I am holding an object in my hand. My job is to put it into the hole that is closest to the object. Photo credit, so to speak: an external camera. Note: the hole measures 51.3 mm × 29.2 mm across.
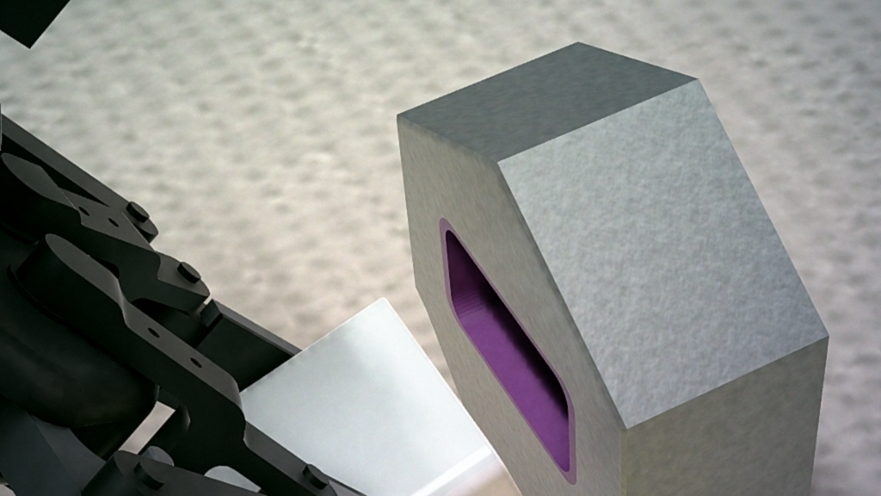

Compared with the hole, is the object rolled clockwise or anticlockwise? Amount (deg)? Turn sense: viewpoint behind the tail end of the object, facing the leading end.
0°

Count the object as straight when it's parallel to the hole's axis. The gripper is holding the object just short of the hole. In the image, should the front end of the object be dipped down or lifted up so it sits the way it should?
down

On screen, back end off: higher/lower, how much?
Lower, 10°

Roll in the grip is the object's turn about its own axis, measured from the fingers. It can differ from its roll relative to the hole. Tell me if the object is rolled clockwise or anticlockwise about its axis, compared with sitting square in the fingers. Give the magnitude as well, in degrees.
clockwise, 10°

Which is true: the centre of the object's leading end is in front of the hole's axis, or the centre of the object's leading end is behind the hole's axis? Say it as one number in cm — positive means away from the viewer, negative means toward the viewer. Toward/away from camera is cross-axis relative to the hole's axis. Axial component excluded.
-0.2

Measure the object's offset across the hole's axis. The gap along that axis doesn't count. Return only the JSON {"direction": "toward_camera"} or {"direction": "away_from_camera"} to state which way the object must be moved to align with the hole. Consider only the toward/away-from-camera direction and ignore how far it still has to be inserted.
{"direction": "away_from_camera"}

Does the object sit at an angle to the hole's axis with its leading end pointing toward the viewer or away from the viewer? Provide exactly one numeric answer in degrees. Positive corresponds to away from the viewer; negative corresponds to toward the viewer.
-11

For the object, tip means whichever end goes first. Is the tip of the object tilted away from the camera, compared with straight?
No

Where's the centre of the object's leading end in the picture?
[457, 403]

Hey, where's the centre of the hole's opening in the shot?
[506, 349]

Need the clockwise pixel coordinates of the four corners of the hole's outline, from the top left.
[443, 219], [567, 392], [570, 482], [452, 311]

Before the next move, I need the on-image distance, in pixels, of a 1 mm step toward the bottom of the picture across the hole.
5.0

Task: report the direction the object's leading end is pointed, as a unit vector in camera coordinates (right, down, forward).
[0.83, -0.56, 0.08]

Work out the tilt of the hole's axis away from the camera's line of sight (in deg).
74°

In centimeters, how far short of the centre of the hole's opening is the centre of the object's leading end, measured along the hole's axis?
1.4 cm

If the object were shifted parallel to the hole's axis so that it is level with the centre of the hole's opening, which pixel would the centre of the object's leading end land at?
[520, 375]

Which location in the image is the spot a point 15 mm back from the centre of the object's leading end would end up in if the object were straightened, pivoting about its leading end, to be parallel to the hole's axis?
[389, 433]
